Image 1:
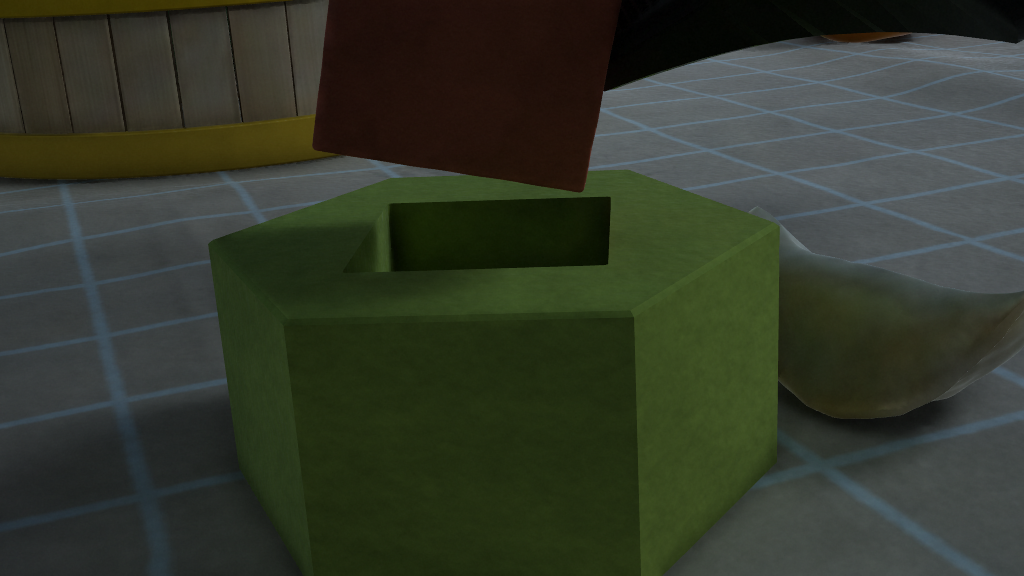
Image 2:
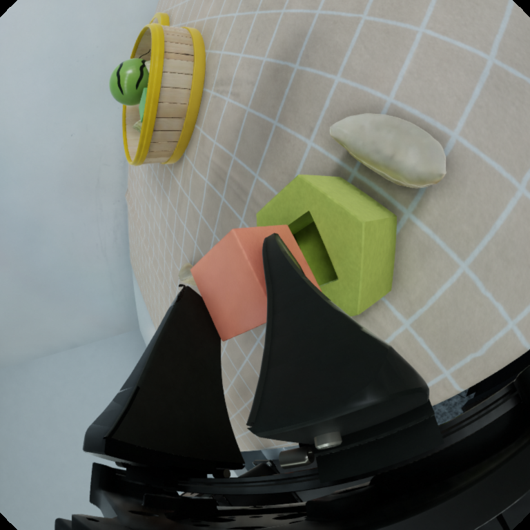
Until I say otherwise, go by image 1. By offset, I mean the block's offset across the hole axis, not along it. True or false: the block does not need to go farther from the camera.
False
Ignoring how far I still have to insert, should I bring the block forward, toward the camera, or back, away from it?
I should bring it back.
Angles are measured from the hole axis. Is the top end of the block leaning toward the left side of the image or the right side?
Right side
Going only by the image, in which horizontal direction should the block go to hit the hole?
Rightward
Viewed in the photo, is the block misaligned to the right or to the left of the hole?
Left
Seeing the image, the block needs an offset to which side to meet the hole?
The right
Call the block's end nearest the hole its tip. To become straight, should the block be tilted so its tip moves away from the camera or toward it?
It should be tilted so its tip moves toward the camera.
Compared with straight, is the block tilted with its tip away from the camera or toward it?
It's tilted with its tip away from the camera.
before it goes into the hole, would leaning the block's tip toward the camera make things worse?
no
